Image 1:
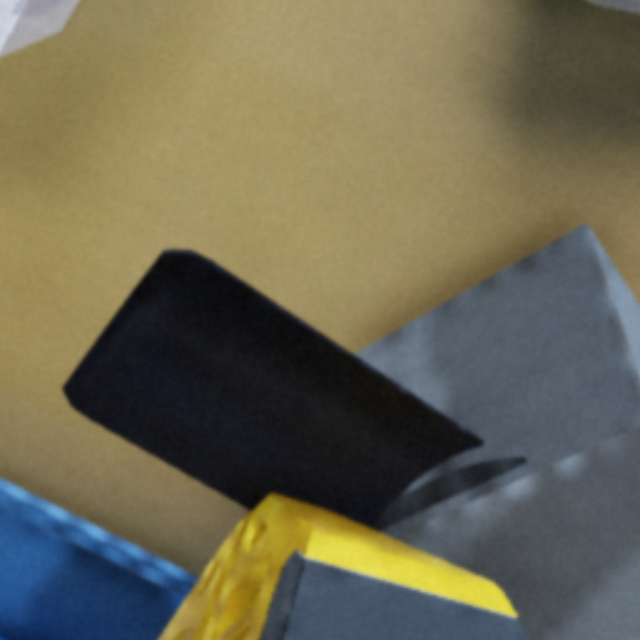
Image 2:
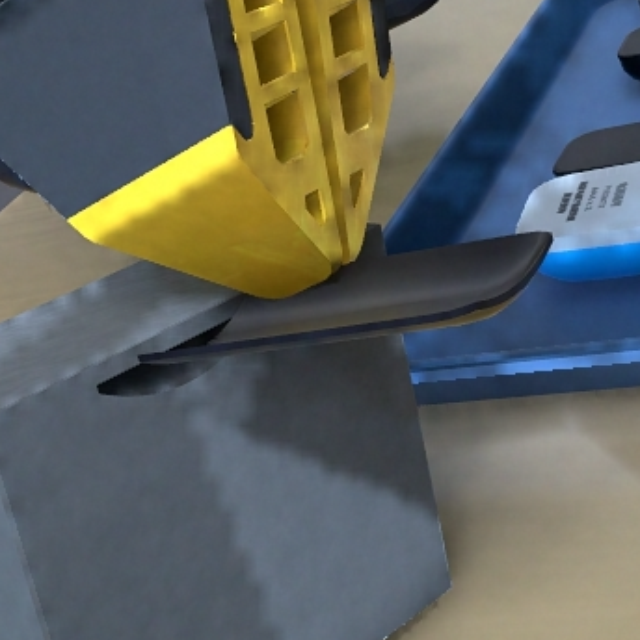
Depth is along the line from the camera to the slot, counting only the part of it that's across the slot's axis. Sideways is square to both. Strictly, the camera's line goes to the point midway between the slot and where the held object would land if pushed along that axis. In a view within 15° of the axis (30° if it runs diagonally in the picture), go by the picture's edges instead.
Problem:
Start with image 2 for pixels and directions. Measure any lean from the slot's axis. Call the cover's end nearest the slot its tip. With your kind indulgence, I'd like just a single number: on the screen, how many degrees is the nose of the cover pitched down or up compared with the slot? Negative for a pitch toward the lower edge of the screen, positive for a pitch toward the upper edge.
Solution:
-12.7°
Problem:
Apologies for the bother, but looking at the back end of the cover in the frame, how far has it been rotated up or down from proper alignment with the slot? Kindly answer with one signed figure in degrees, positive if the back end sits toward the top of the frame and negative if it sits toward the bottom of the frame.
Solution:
+12.7°
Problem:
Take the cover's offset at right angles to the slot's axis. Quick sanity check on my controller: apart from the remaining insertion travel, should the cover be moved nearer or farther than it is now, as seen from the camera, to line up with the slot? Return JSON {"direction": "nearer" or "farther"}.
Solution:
{"direction": "farther"}
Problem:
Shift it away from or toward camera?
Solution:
Away
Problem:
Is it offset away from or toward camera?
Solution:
Toward
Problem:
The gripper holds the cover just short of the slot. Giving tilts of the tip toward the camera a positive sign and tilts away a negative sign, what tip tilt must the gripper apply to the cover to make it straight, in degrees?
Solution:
-11.3°
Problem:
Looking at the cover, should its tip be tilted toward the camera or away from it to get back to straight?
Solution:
away
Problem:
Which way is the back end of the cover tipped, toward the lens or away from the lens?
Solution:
Away from the lens
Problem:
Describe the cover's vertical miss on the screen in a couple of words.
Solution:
Too far up
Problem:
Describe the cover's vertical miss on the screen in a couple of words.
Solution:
Too far up
